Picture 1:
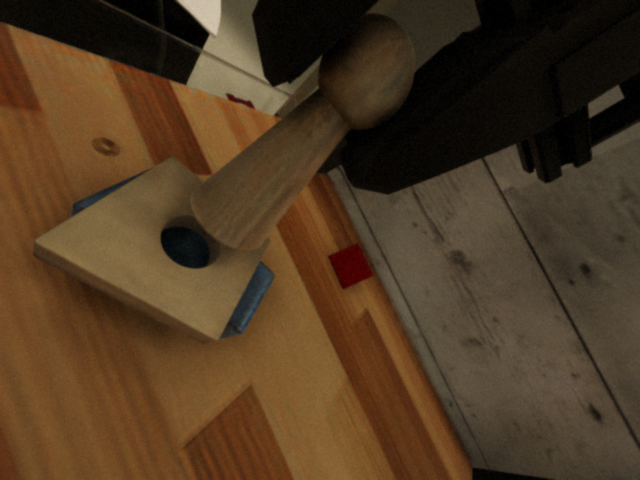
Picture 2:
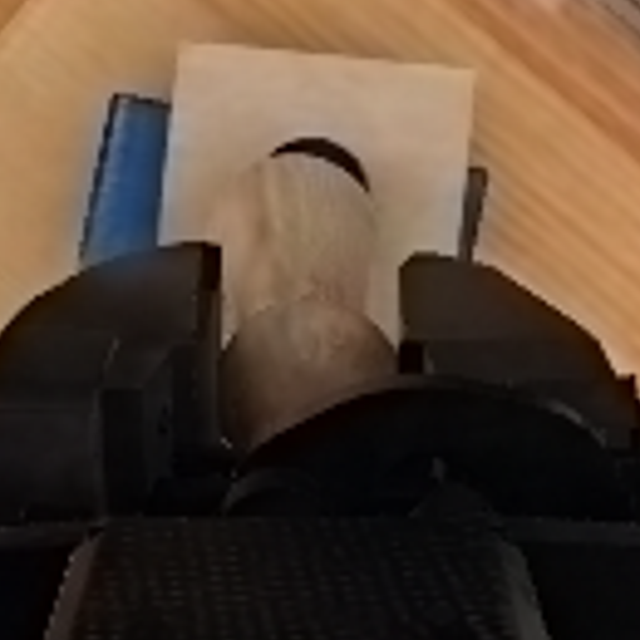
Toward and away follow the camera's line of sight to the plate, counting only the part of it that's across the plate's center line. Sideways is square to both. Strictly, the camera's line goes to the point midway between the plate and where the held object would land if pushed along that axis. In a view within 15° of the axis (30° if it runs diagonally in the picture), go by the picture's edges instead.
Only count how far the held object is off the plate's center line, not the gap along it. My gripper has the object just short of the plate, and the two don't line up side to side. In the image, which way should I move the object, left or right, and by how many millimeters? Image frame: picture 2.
Right, 3.5 mm
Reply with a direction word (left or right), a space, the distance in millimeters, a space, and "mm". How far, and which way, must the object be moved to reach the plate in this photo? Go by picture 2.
right 3.5 mm
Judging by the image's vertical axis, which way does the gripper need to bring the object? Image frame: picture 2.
Up
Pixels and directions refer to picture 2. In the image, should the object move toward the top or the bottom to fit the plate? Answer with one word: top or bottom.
top
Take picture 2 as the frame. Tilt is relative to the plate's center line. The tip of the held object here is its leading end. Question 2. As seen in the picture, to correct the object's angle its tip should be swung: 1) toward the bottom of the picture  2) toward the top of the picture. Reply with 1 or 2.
1
